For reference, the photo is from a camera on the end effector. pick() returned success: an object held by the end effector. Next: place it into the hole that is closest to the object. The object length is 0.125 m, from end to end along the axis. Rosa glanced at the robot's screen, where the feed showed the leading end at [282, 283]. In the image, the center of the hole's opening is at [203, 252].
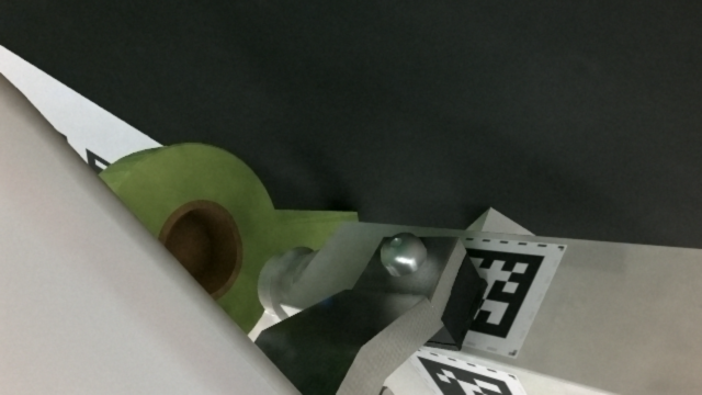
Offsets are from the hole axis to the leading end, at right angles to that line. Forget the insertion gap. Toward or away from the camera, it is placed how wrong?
Too far away from the camera

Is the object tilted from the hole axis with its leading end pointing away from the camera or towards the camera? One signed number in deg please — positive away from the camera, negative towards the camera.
7

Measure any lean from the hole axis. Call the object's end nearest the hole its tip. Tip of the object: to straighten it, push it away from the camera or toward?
Toward

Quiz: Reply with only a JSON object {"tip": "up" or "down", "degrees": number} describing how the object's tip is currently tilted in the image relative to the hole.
{"tip": "up", "degrees": 5}

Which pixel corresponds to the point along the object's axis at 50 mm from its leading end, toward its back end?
[406, 311]

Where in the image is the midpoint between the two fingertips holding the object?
[477, 317]

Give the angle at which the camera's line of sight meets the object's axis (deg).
39°

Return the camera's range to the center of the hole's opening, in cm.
18.3 cm

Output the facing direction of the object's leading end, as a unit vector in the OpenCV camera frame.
[-0.70, -0.02, 0.71]

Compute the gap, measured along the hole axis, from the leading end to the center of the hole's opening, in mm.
27 mm

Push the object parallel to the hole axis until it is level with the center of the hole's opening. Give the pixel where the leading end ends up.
[227, 278]
